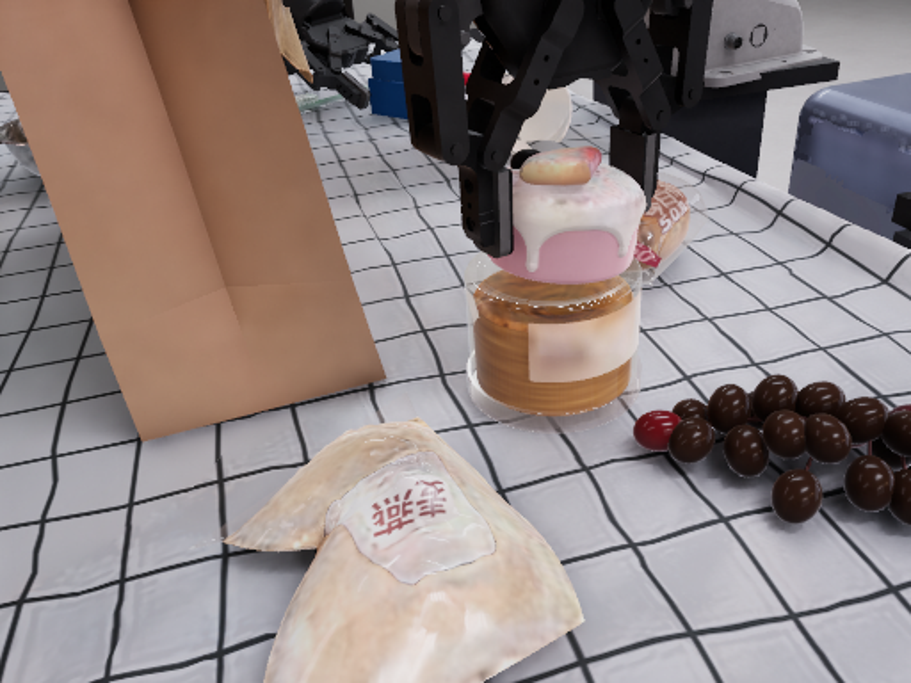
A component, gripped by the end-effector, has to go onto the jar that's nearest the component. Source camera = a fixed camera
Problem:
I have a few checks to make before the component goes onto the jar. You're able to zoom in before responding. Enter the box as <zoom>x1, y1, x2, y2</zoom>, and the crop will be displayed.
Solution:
<zoom>310, 0, 690, 380</zoom>
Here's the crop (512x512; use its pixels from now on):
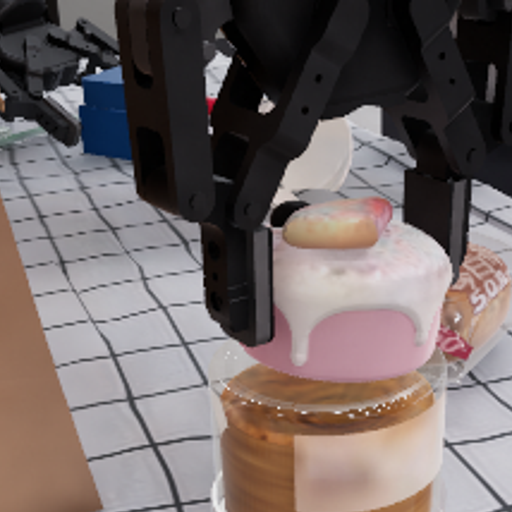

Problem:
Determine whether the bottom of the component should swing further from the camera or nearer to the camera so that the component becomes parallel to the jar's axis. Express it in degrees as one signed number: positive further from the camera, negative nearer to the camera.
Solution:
3

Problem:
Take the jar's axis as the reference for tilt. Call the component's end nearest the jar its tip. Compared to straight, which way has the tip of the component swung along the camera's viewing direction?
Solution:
Toward the camera

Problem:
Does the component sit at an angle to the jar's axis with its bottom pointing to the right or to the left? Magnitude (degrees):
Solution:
left, 5 degrees

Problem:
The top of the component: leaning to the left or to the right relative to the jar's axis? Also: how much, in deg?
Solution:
right, 5 degrees

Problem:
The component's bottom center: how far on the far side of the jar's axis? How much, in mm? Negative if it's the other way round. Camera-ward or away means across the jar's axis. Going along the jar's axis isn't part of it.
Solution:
-3

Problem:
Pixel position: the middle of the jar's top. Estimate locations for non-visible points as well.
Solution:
(325, 358)

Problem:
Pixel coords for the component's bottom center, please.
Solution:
(335, 345)

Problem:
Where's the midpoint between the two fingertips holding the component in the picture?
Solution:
(341, 309)

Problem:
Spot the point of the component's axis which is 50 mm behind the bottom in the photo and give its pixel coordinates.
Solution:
(348, 197)

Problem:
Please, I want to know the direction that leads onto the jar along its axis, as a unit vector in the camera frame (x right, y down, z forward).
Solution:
[0.07, 0.86, 0.51]

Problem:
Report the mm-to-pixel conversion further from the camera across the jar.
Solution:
1.3

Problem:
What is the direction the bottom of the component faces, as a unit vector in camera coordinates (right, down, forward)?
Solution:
[-0.02, 0.88, 0.48]

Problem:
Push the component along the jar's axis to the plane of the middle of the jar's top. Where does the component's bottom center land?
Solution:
(335, 362)
